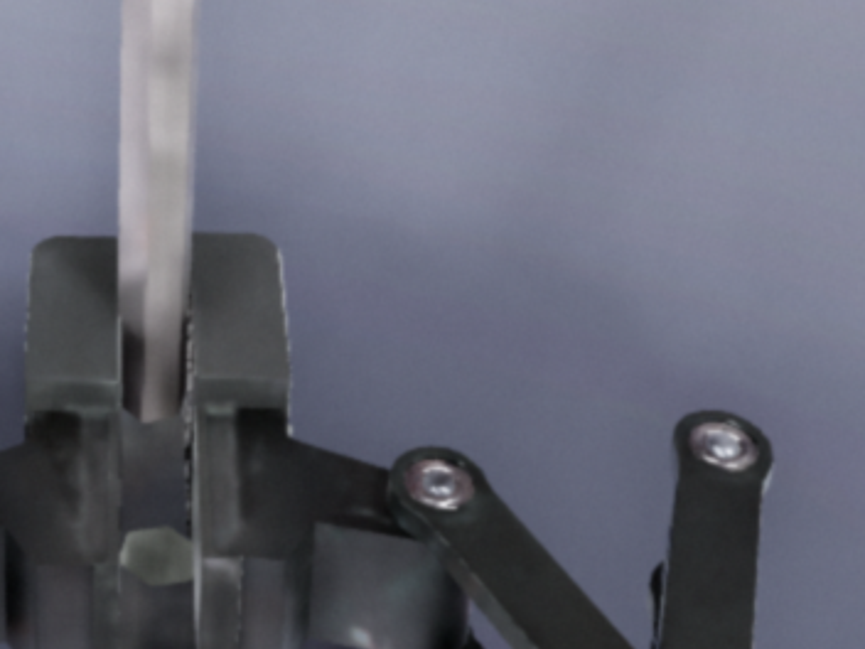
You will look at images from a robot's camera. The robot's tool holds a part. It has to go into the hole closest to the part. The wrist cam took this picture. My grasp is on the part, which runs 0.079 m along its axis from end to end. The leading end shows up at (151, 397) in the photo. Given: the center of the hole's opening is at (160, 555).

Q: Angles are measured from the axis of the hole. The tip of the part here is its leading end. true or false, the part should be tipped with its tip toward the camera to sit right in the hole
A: true
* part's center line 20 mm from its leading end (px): (155, 231)

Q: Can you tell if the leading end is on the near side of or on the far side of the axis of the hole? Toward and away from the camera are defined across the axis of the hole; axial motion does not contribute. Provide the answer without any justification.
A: far side

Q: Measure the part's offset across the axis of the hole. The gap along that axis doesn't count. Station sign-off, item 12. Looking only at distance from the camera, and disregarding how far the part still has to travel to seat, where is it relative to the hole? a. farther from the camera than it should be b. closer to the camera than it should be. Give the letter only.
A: a
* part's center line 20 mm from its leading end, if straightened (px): (171, 199)

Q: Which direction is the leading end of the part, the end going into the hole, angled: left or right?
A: right

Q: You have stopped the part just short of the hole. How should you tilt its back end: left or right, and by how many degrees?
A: Right, 3°
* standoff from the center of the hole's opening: 12.7 mm
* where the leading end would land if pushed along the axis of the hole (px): (139, 515)
